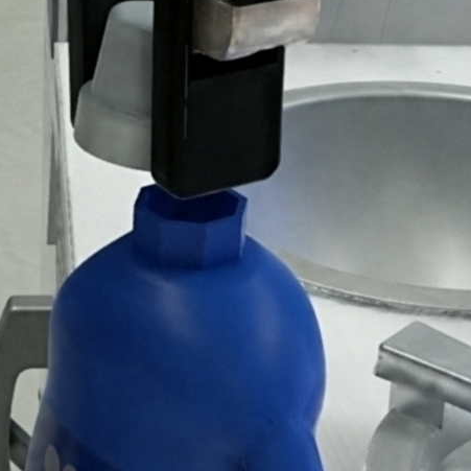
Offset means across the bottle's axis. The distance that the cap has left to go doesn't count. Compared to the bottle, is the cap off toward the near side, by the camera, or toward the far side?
Toward the far side, 7.0 mm.
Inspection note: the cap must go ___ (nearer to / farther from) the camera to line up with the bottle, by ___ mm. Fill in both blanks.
Nearer to, 7.0 mm
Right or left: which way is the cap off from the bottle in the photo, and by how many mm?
Left, 8.1 mm
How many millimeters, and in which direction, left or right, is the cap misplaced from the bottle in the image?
8.1 mm, left
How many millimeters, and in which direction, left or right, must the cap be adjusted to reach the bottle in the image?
8.1 mm, right
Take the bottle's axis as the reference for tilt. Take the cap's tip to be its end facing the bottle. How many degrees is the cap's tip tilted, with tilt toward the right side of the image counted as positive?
-7°
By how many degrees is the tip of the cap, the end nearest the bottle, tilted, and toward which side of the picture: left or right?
7° to the left
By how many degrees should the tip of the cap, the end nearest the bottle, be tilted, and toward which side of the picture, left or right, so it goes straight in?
7° to the right
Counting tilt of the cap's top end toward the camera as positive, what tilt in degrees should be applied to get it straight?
4°
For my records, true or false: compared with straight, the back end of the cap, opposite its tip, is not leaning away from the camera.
False
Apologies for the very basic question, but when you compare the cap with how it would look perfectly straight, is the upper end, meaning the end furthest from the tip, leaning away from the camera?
Yes
